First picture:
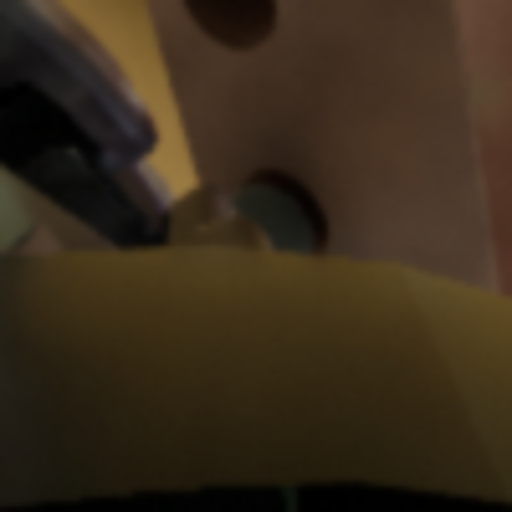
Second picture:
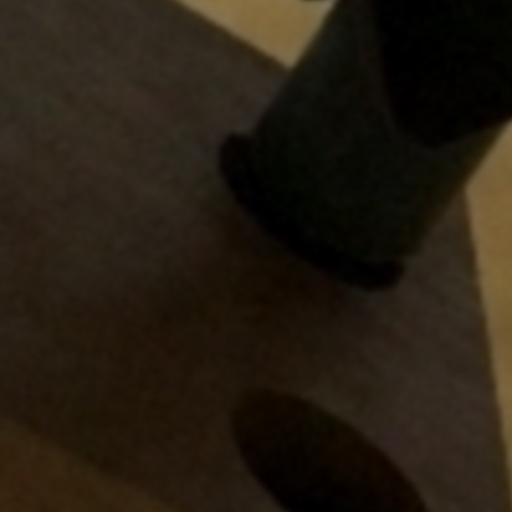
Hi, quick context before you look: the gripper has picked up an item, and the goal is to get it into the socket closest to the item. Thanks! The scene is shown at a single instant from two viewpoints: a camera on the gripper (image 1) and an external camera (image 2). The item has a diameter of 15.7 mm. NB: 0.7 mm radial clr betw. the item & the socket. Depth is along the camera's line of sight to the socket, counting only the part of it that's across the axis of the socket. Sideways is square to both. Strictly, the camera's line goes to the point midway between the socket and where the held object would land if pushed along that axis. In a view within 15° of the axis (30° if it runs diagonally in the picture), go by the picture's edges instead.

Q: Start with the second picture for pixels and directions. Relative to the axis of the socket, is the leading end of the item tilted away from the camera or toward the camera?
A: Away
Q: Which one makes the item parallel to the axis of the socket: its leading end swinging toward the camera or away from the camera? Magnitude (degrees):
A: 4° toward
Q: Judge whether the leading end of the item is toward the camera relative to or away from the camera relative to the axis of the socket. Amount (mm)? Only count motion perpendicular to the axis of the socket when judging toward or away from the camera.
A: 1.5 mm away
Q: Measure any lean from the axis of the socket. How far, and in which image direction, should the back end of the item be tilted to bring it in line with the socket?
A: 4° to the right
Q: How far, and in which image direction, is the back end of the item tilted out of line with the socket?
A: 4° to the left
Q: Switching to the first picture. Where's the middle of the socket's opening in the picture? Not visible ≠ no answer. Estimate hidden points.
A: (282, 216)
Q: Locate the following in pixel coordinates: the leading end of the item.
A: (275, 224)
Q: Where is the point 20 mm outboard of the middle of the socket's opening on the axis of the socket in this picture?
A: (203, 286)
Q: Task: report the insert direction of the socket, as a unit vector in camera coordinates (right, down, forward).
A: [0.62, -0.56, 0.56]
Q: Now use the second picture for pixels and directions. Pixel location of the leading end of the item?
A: (329, 202)
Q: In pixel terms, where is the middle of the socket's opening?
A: (311, 211)
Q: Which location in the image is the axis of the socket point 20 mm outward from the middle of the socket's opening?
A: (464, 13)
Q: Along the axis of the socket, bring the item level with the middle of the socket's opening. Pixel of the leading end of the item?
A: (323, 211)
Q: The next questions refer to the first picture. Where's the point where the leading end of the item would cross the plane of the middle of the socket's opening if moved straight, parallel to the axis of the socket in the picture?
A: (278, 221)
